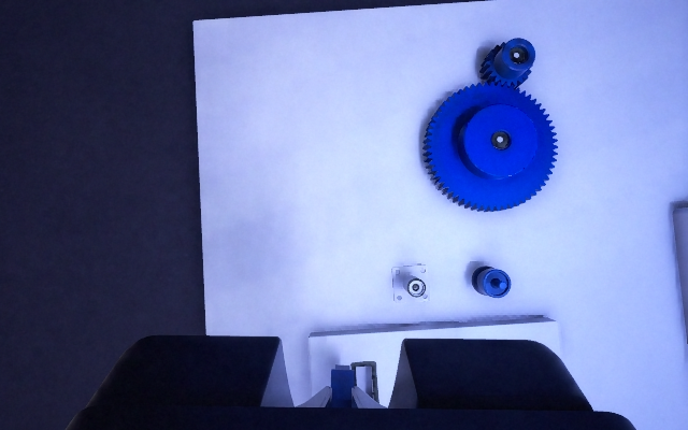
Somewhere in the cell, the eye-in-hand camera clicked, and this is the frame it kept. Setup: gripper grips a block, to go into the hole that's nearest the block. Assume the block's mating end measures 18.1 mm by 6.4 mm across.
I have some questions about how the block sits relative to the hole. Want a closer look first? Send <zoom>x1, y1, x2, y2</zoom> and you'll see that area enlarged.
<zoom>260, 310, 380, 430</zoom>
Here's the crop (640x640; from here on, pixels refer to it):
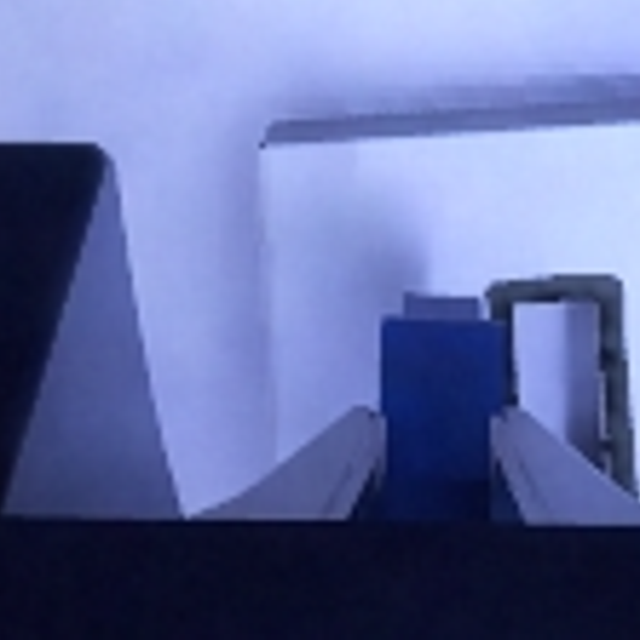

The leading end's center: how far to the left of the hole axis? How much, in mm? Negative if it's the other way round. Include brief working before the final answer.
Leading end at (438, 409), hole at (562, 414)
Gap along the axis ≈ 12.0 mm
Pushed straight in, it lands at (440, 356)
Its miss has a component of 119.6 px left
Scale that way ≈ 11.65 px/mm
Offset = 119.6 / 11.65 = 10.3 mm
Answer: 10.3

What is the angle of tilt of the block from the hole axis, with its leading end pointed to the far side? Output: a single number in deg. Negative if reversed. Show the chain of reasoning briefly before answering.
If it were straight, the block would be seen about 20° from end-on
It's seen about 20° from end-on
Its rear end leans 20 - 20 = 0°
Answer: 0

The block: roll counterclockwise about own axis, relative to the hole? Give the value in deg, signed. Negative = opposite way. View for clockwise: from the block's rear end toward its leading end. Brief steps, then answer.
Across its leading end, its midline runs from (398, 407) to (477, 410)
Matched to the hole, that would run from (398, 411) to (477, 406)
So it's rolled about 6° clockwise
Answer: -6

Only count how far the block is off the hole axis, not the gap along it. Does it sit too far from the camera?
No.

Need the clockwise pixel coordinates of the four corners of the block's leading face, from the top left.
(402, 293), (481, 296), (473, 525), (394, 522)

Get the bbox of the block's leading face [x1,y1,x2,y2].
[394, 293, 481, 525]

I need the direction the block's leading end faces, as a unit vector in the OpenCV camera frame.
[0.00, 0.06, 1.00]
